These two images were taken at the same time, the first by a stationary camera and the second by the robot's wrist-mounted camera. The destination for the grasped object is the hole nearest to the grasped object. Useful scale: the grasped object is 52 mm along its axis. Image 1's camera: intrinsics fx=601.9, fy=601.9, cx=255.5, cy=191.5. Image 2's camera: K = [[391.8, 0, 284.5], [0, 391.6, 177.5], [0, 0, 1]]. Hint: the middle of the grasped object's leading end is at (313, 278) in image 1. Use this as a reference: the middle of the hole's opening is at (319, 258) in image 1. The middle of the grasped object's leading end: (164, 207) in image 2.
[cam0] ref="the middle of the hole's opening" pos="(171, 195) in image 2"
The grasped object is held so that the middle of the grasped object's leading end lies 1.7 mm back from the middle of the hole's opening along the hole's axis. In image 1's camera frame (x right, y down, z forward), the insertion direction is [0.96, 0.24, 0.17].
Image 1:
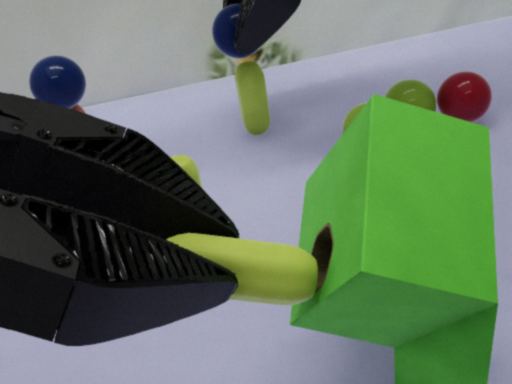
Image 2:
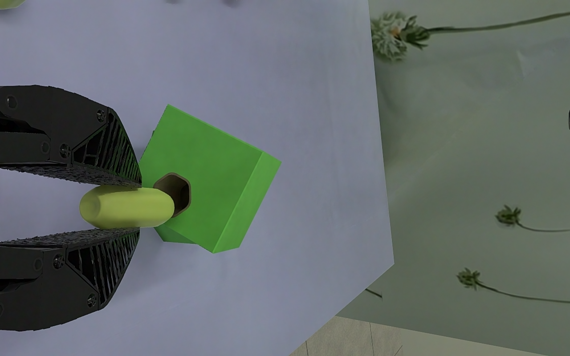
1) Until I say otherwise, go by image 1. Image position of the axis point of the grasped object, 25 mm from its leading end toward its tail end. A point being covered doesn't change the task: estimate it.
(241, 269)
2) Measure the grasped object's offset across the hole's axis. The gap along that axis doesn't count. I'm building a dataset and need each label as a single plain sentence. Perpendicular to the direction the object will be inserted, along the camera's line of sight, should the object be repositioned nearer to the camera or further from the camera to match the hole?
It should be repositioned further from the camera.
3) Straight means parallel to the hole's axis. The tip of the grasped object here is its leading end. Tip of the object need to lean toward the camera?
No
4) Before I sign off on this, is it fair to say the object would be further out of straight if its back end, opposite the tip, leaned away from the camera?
Yes
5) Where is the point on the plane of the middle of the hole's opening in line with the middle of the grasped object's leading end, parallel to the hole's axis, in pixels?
(318, 279)
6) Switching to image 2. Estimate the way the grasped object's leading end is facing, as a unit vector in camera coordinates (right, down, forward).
[0.34, 0.08, 0.94]
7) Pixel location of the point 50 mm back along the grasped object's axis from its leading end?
(94, 206)
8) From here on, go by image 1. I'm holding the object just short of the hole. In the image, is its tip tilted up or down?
Up
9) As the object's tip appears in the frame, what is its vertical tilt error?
Tip tilted up
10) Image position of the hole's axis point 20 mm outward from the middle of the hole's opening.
(265, 245)
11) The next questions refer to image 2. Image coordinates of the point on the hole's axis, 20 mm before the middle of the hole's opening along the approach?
(152, 193)
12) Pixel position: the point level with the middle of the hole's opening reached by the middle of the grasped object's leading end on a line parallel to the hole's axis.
(166, 207)
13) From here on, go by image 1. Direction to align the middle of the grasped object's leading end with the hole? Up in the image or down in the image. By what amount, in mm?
Up, 7 mm
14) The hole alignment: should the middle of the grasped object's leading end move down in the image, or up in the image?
Up
